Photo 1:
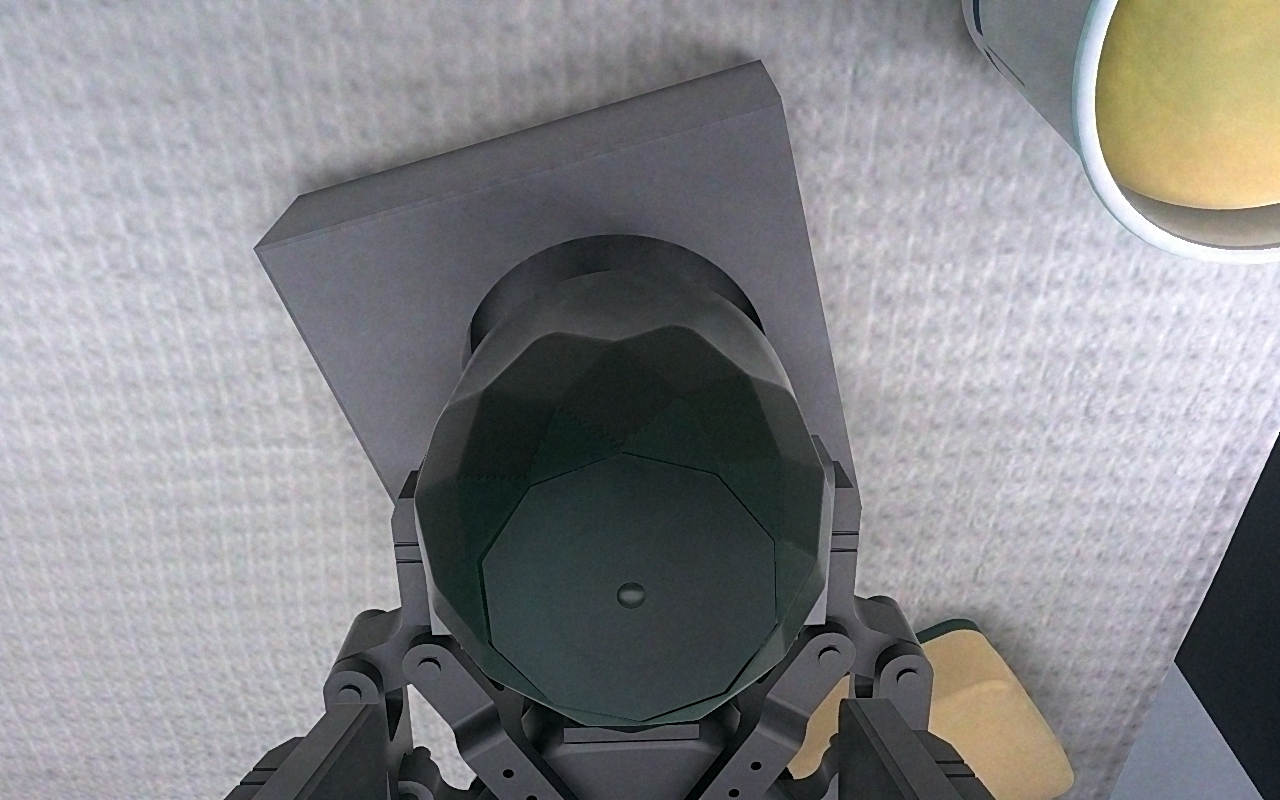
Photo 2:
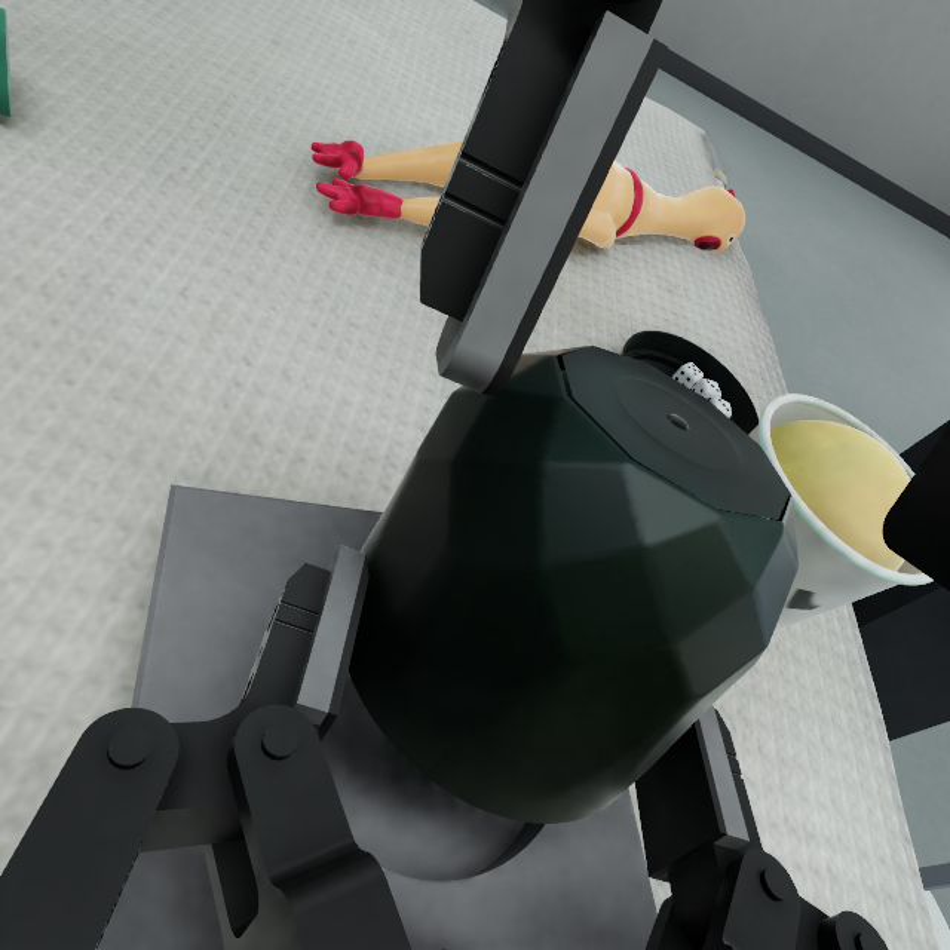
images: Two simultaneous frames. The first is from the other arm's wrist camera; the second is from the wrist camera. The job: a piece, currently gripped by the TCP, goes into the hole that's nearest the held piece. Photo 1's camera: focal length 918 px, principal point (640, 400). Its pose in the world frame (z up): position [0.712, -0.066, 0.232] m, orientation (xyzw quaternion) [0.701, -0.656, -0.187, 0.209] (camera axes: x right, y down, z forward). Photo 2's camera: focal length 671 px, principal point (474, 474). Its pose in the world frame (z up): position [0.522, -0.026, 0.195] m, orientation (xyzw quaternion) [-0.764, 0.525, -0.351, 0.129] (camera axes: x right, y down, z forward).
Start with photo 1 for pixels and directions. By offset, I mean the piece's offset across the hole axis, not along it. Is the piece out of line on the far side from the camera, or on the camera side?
On the camera side, 3.2 mm.
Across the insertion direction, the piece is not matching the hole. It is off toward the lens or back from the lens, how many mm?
Toward the lens, 3.2 mm.
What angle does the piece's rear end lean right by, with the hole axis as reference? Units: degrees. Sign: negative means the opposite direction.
0.2
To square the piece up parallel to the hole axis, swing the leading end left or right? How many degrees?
right, 0.2°
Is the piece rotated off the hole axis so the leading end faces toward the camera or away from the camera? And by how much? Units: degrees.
away, 14.4°
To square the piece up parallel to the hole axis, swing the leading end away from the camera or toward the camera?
toward
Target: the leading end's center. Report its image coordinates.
(625, 440)
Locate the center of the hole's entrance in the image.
(617, 378)
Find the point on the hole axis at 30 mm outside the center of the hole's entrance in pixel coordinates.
(615, 448)
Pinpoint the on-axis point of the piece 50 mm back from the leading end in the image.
(627, 545)
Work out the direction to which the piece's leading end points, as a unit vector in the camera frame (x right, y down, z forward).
[-0.02, -0.31, 0.95]
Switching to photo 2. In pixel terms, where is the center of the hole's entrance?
(438, 704)
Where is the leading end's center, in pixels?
(501, 648)
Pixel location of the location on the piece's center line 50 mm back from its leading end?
(623, 489)
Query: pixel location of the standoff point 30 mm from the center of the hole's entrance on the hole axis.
(487, 661)
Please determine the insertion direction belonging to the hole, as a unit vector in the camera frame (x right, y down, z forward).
[-0.40, 0.57, 0.72]
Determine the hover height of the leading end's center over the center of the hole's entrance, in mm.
31.7 mm
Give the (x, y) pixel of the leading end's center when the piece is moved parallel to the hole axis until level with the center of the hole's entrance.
(448, 695)
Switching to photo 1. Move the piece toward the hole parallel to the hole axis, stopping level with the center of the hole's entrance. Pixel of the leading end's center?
(625, 367)
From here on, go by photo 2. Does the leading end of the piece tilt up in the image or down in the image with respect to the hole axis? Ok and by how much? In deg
down, 14.2°
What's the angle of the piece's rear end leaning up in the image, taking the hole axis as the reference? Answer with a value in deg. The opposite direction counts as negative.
14.2
